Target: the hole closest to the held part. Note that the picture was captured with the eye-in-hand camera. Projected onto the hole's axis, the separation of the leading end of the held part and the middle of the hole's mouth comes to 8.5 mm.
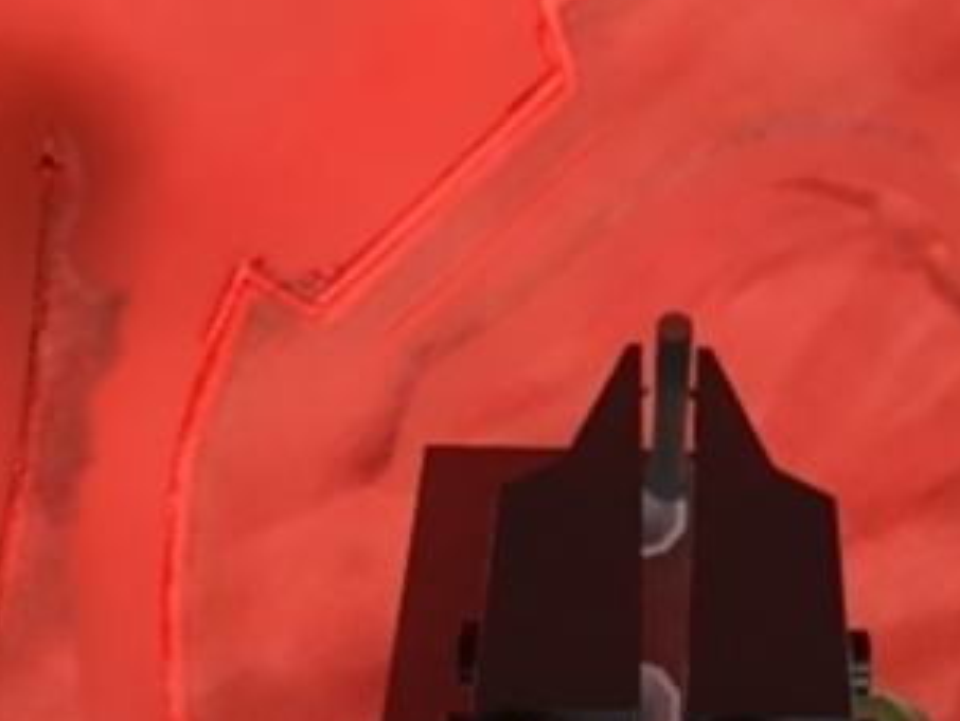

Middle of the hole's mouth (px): [636, 515]
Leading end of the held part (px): [667, 488]
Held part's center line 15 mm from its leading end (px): [670, 407]
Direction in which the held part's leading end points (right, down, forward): [-0.07, 0.73, 0.68]
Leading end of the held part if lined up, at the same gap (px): [636, 472]
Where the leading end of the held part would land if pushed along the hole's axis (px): [666, 530]
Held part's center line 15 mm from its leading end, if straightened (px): [669, 407]

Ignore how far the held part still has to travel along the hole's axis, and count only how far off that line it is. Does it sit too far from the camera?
No.

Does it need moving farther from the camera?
Yes.

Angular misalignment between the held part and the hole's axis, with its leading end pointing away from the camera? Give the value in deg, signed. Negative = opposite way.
0.1

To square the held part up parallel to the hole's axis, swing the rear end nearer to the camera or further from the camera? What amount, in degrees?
Further, 0.1°
